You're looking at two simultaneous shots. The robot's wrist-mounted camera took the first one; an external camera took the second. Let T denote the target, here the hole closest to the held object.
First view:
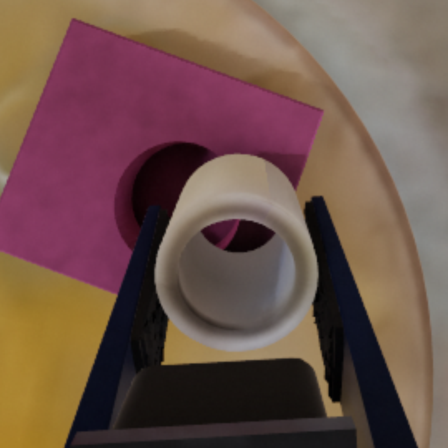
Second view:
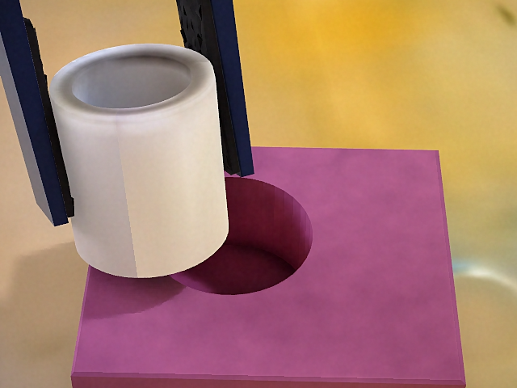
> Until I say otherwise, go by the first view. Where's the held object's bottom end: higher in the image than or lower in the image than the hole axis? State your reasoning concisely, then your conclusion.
Leading end at (238, 211), hole at (177, 205)
Gap along the axis ≈ 4.8 mm
Pushed straight in, it lands at (238, 210)
Its miss has a component of 4.9 px toward the bottom of the picture
Scale that way ≈ 2.8 px/mm
Offset = 4.9 / 2.8 = 1.8 mm
So: lower

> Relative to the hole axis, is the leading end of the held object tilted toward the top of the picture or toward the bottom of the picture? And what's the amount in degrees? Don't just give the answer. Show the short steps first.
Leading end at (238, 211)
30 mm back along its center line: (237, 247)
If it were straight, that would be at (237, 224)
The difference has a component of 23.8 px toward the bottom of the picture
At about 3.48 px/mm, that's 23.8 / 3.48 = 6.8 mm
Its back end leans asin(6.8 / 30) = 13° that way, so its leading end points toward the top of the picture
So: up, 13°

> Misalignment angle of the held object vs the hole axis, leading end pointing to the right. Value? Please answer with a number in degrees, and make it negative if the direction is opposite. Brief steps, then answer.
Leading end at (238, 211)
30 mm back along its center line: (237, 247)
If it were straight, that would be at (237, 224)
The difference has a component of 0.2 px to the left
At about 3.43 px/mm, that's 0.2 / 3.43 = 0.1 mm
Its back end leans asin(0.1 / 30) = 0° that way
So: 0
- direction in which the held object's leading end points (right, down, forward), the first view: [-0.01, -0.16, 0.99]
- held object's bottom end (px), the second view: (152, 235)
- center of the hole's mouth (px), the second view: (230, 233)
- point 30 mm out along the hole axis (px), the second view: (229, 153)
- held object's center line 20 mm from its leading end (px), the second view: (144, 172)
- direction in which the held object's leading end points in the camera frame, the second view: [0.07, 0.85, 0.52]
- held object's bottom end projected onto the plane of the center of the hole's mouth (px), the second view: (153, 247)

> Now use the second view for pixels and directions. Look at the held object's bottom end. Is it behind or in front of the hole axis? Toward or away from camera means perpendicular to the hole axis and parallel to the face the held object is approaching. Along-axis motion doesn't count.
in front

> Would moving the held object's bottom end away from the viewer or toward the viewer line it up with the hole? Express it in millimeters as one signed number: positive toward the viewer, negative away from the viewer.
-4.0
